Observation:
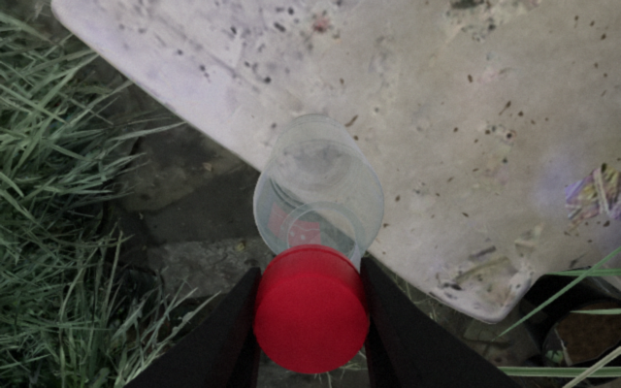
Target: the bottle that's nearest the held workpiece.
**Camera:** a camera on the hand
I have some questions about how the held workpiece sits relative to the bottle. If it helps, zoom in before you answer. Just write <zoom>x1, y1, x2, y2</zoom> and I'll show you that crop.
<zoom>210, 160, 420, 370</zoom>
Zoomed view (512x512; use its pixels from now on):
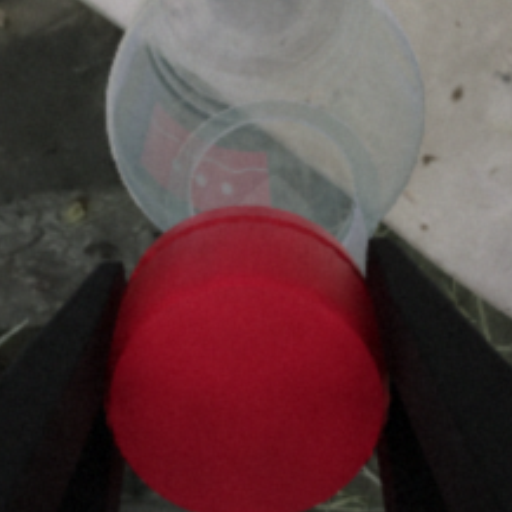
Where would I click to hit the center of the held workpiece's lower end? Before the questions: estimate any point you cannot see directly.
(247, 320)
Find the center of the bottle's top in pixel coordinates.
(277, 254)
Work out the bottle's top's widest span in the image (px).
183
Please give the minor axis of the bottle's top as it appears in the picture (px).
163
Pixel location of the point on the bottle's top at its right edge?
(370, 249)
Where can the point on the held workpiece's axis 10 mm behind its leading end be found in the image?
(246, 367)
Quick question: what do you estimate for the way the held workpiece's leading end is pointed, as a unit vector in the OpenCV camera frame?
[0.01, -0.28, 0.96]
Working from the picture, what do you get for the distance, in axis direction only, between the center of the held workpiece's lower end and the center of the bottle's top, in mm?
10.2
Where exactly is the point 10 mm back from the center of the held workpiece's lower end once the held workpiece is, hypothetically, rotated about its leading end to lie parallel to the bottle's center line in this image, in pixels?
(247, 369)
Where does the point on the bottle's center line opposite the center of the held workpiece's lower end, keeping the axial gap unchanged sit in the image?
(281, 294)
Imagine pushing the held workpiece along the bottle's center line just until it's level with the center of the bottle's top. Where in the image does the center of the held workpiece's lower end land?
(246, 278)
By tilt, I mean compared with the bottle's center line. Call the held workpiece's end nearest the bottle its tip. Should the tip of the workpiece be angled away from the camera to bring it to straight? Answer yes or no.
no
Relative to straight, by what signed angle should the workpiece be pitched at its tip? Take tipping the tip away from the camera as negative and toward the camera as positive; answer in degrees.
+2°
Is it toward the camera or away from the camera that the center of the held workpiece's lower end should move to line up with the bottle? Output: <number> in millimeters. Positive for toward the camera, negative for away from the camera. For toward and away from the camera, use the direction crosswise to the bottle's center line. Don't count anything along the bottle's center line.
3.5
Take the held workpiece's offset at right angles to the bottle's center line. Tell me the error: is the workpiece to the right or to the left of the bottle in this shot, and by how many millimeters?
To the left, 4.5 millimeters
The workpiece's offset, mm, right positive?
-4.5 mm
